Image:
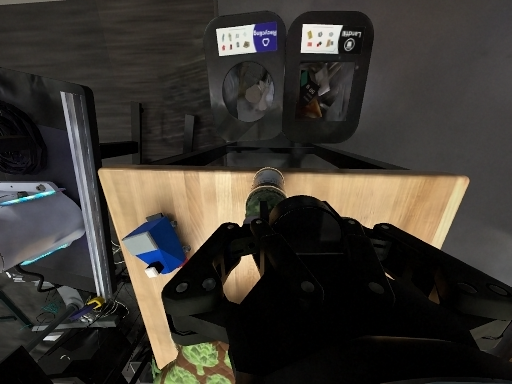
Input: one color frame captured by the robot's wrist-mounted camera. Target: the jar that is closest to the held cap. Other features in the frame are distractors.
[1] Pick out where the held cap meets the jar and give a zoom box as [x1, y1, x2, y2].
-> [230, 140, 390, 300]
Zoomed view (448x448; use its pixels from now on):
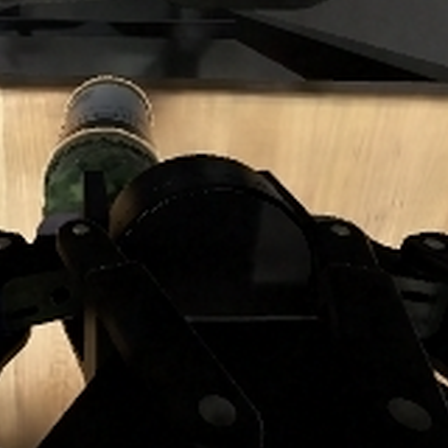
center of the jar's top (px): (102, 216)
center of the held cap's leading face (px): (194, 238)
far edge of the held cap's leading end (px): (199, 312)
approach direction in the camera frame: [0.08, -0.33, 0.94]
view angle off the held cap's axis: 32°
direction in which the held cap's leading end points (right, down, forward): [0.03, -0.33, 0.94]
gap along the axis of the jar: 29 mm
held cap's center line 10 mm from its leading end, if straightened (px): (200, 258)
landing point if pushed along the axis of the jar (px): (180, 193)
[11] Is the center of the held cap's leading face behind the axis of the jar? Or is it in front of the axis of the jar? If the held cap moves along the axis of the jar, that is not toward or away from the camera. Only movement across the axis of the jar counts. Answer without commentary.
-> in front
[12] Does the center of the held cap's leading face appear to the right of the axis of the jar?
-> yes
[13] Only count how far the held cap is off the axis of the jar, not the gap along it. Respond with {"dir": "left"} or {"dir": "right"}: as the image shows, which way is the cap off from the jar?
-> {"dir": "right"}
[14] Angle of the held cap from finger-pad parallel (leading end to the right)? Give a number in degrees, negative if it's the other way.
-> 0
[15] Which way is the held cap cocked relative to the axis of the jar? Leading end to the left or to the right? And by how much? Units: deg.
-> 3° left
